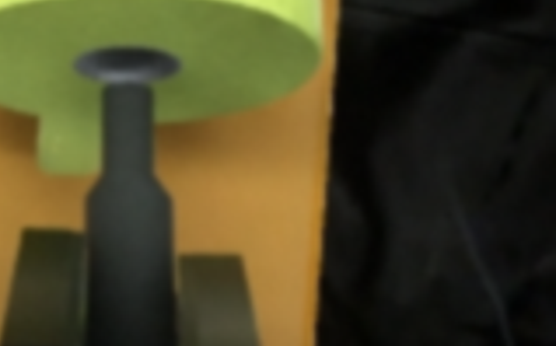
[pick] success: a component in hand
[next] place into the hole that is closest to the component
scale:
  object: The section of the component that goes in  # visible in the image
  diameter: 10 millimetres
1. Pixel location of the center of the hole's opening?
(127, 65)
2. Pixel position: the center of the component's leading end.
(127, 90)
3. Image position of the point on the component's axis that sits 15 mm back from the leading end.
(127, 219)
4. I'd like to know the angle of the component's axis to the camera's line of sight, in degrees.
70
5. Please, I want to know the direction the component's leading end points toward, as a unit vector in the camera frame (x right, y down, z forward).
[0.02, -0.90, 0.44]
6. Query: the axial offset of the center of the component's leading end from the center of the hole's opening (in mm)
2.3
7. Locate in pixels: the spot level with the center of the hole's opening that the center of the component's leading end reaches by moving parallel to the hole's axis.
(127, 71)
